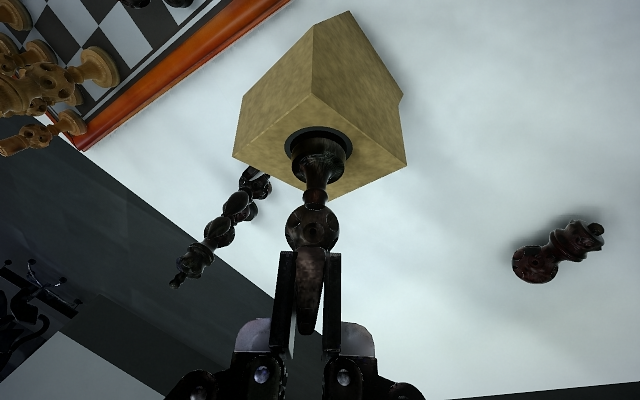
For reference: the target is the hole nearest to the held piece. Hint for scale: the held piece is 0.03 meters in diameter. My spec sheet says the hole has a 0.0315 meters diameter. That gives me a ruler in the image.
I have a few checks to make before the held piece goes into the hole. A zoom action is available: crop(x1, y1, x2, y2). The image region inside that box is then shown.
crop(180, 80, 460, 360)
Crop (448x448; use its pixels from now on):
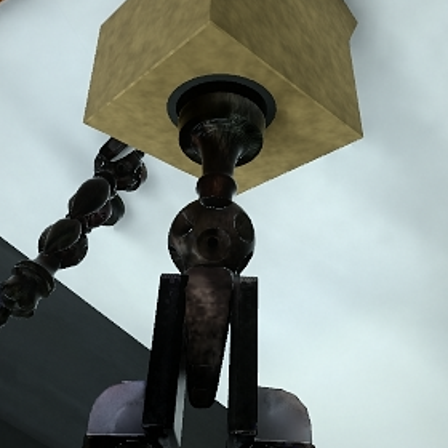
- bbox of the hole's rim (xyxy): [176, 80, 267, 137]
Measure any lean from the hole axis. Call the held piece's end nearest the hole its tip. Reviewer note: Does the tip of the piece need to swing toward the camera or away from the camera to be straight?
The tip needs to swing 8° toward the camera.
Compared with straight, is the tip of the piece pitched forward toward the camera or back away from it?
The tip is pitched back away from the camera.
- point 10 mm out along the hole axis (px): (221, 135)
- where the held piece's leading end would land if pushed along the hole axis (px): (221, 114)
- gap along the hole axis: 3.8 mm
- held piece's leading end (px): (221, 123)
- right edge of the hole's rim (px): (267, 112)
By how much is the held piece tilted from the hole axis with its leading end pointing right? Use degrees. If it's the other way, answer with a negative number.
1
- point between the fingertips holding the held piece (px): (208, 293)
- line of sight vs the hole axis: 52 deg
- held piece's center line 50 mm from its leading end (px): (215, 249)
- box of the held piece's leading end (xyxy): [178, 89, 264, 151]
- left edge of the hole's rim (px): (175, 110)
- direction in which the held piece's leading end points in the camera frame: [0.03, -0.80, 0.59]
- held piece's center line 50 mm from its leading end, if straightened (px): (219, 260)
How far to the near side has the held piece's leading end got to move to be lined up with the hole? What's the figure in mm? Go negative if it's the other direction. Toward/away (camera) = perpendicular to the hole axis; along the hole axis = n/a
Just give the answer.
1.5
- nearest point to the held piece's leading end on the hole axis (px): (221, 120)
